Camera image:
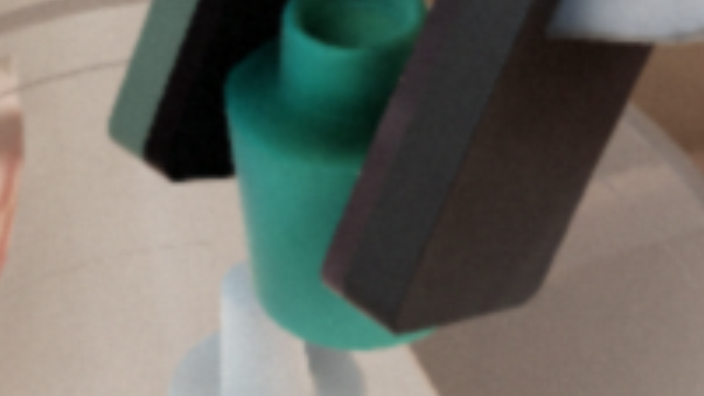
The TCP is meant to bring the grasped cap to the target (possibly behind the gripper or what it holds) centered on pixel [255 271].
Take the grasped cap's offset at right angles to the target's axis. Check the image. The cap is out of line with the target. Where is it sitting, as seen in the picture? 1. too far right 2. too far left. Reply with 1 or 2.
1

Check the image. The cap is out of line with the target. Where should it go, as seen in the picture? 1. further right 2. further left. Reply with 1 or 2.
2

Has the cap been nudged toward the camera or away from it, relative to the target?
Toward it

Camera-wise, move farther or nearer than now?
Farther
